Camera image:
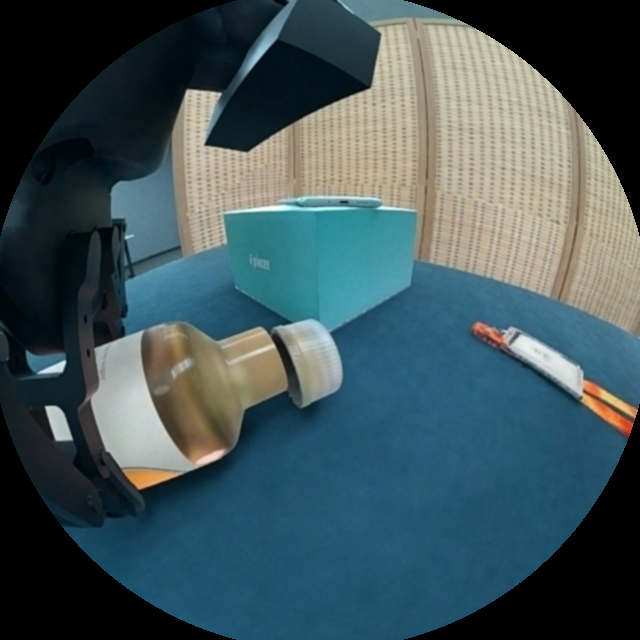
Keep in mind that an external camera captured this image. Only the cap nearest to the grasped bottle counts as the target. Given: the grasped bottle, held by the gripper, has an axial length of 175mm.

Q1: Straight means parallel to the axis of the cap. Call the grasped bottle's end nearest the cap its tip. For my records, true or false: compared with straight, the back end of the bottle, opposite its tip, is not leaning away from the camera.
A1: True

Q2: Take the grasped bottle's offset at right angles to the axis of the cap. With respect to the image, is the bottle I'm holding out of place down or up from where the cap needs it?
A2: up

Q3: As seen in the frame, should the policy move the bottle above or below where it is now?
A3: Below

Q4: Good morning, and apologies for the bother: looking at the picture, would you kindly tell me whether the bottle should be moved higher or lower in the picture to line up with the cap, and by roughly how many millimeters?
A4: Lower, by 6.5 mm

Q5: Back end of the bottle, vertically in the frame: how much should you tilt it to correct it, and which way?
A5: 4.4°, up

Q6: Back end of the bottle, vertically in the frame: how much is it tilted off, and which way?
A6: 4.4°, down
